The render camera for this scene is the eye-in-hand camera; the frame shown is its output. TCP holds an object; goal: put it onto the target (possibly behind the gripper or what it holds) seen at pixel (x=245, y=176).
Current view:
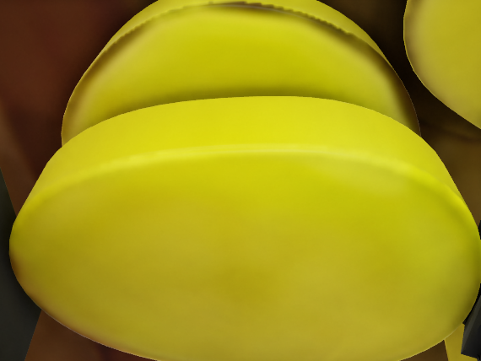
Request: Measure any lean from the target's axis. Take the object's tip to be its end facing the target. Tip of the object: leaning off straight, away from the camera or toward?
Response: Toward

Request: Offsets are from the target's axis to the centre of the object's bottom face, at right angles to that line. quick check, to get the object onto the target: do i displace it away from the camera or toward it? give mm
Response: away from the camera, 5.2 mm
